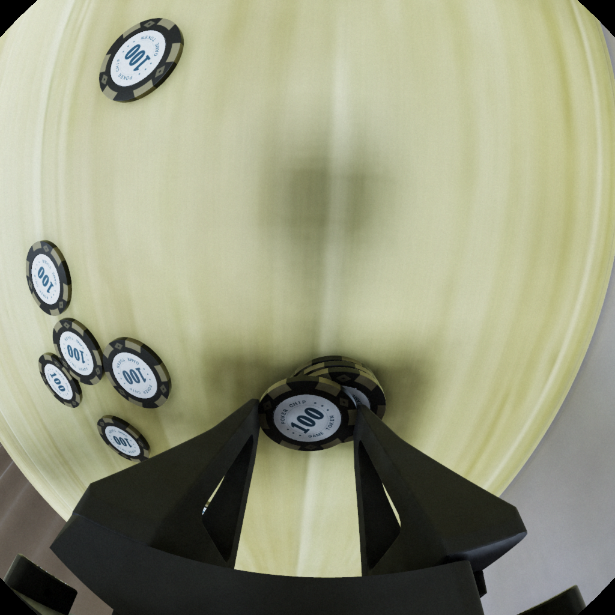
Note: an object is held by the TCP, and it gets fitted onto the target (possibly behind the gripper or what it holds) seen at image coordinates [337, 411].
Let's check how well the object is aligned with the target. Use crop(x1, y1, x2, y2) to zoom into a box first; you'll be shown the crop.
crop(160, 280, 400, 520)
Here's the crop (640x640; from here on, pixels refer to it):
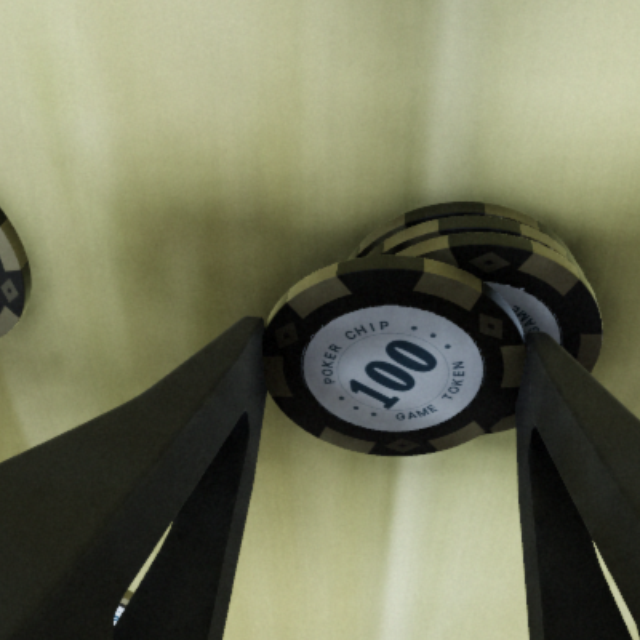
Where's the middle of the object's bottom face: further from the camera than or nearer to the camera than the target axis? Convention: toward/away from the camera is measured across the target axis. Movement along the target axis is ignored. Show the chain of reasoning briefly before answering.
Leading end at (393, 359), target at (473, 351)
Gap along the axis ≈ 0.7 mm
Pushed straight on, it lands at (393, 356)
Its miss has a component of 3.2 px further from the camera
Scale that way ≈ 4.72 px/mm
Offset = 3.2 / 4.72 = 0.7 mm
So: Further
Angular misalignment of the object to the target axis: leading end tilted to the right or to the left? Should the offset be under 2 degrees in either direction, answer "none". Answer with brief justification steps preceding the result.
Leading end at (393, 359)
10 mm back along its center line: (391, 406)
If it were straight, that would be at (391, 406)
The difference has a component of 0.0 px to the left
At about 7.05 px/mm, that's 0.0 / 7.05 = 0.0 mm
Its tail end leans asin(0.0 / 10) = 0° that way
So: none
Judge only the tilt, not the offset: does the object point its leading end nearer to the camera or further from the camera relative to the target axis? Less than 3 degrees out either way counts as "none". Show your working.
If it were straight, the object would be seen about 43° from end-on
It's seen about 44° from end-on
Its tail end leans 44 - 43 = 1° further from the camera, so its leading end points nearer to the camera
So: none
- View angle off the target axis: 43 degrees
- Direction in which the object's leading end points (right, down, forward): [0.03, -0.37, 0.93]
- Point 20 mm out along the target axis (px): (481, 449)
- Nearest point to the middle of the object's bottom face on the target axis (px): (473, 354)
